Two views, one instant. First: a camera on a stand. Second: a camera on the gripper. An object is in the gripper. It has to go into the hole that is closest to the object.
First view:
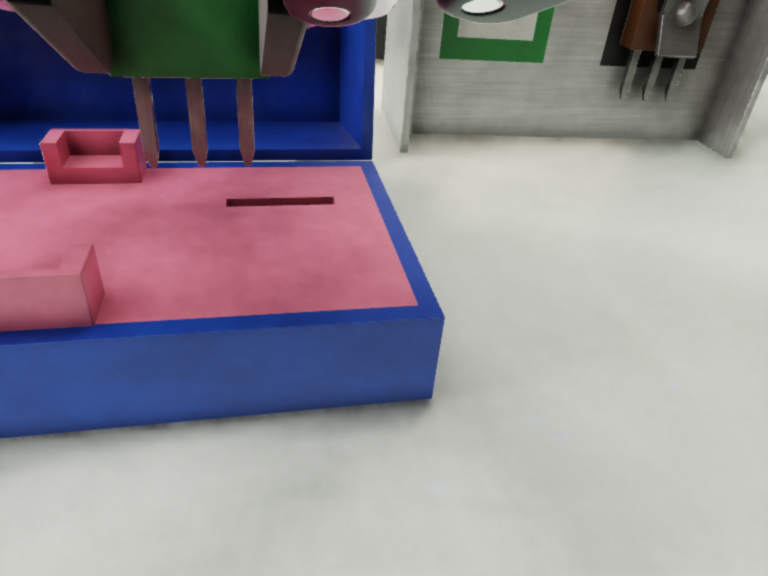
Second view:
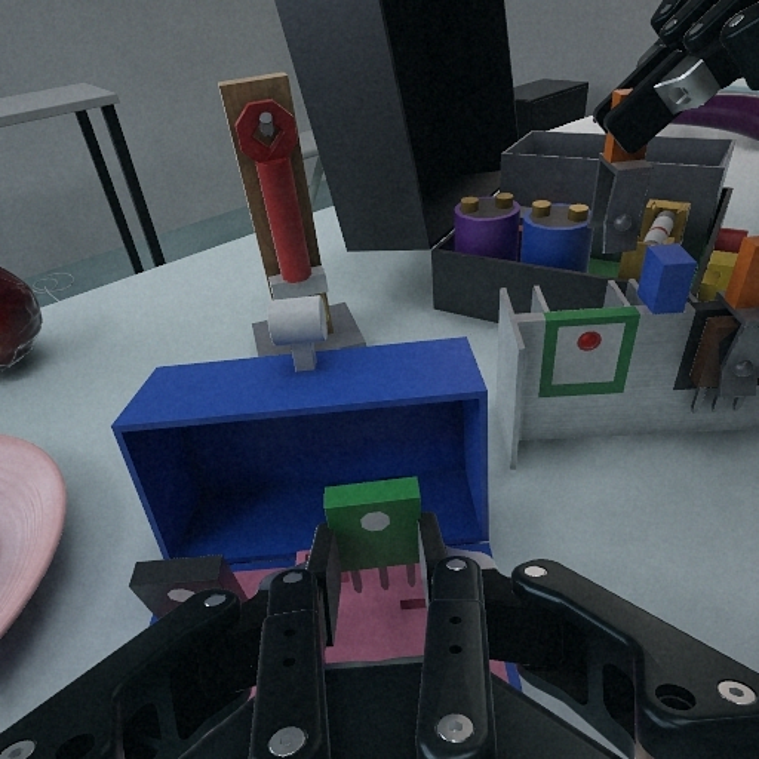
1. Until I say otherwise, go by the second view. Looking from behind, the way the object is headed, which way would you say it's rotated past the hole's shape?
Counterclockwise.

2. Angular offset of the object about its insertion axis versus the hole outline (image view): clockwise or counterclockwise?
counterclockwise

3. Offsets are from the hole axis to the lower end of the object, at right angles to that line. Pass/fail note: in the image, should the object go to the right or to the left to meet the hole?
To the right

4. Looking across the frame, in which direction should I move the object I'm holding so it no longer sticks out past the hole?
To the right.

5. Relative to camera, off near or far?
Far

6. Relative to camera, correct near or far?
Near
